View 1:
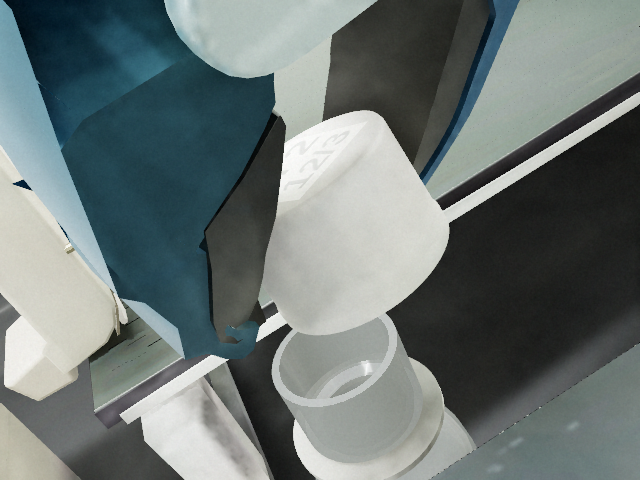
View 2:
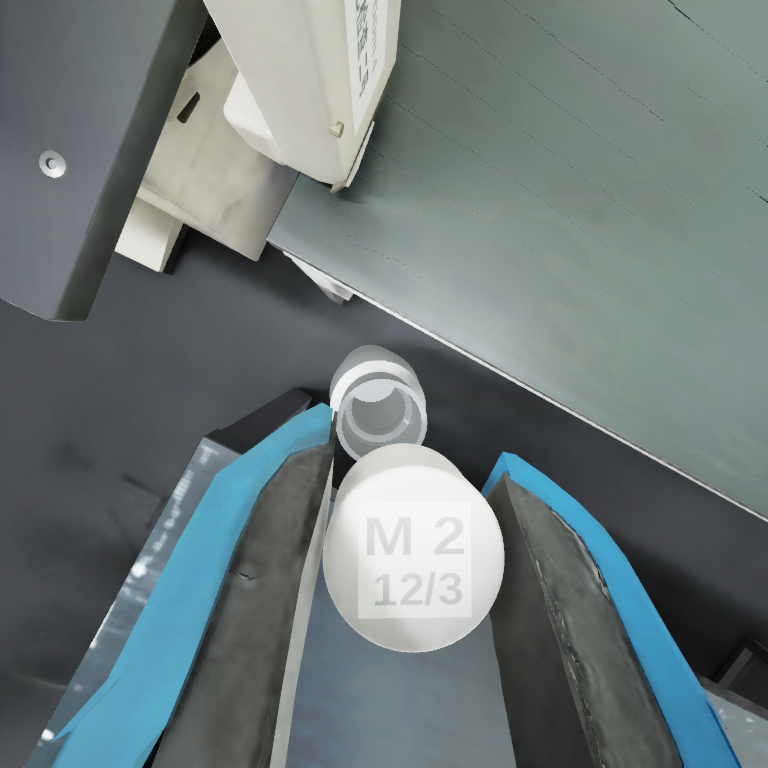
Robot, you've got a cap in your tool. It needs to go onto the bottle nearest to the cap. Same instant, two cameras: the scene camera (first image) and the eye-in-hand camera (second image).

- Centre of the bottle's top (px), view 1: (332, 351)
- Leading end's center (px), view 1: (362, 264)
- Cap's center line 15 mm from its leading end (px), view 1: (326, 212)
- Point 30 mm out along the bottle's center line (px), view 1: (288, 266)
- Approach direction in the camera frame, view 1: [0.36, 0.76, 0.54]
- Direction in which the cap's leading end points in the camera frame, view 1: [0.52, 0.74, 0.42]
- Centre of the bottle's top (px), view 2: (382, 424)
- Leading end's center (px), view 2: (403, 513)
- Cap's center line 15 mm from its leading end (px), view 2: (409, 534)
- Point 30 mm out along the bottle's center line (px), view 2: (388, 452)
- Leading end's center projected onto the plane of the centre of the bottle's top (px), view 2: (393, 470)
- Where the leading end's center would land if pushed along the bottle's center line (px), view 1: (401, 354)
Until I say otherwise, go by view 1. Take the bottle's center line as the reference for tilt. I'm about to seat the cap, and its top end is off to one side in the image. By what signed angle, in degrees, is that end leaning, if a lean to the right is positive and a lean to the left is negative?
-9°
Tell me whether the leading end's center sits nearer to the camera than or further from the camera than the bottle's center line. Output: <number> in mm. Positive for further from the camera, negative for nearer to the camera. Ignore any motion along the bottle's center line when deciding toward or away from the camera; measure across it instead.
-12.0
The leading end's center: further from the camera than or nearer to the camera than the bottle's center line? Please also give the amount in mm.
12.0 mm nearer
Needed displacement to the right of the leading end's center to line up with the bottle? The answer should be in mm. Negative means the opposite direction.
-15.3
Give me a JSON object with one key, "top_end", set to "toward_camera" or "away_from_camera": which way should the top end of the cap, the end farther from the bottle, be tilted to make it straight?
{"top_end": "toward_camera"}
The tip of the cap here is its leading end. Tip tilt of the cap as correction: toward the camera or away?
As correction, the tip should be tilted 7° away from the camera.
